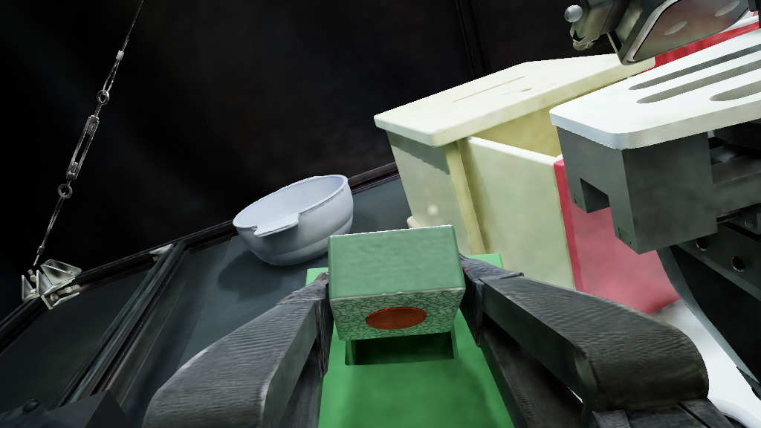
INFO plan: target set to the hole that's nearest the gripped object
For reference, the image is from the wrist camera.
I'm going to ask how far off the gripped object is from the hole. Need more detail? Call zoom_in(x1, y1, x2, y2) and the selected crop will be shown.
zoom_in(210, 150, 470, 410)
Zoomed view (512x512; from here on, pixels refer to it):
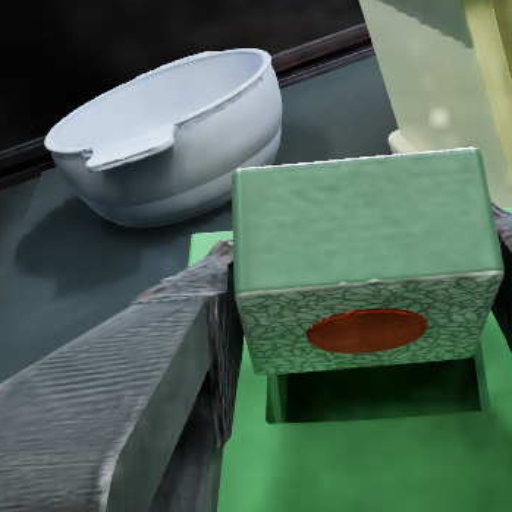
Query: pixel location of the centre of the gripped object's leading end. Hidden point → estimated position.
[358, 308]
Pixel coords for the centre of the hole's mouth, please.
[373, 358]
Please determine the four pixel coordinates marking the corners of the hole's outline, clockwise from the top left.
[269, 310], [473, 295], [491, 411], [265, 426]
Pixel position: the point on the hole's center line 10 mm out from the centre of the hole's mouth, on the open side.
[369, 330]
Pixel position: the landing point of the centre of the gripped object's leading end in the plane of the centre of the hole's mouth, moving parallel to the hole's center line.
[362, 334]
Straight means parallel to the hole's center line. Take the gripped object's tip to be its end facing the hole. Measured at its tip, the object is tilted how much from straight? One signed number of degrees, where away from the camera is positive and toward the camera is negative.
+12°
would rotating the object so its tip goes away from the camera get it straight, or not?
no
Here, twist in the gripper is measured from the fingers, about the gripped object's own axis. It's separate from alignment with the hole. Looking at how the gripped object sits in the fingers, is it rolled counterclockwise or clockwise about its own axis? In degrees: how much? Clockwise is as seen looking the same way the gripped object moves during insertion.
Clockwise, 1°
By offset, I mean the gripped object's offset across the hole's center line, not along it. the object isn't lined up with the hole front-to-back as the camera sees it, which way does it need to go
forward, toward the camera
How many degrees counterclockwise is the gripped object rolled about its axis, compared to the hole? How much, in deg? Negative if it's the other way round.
3
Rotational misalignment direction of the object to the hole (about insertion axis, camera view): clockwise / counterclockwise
counterclockwise
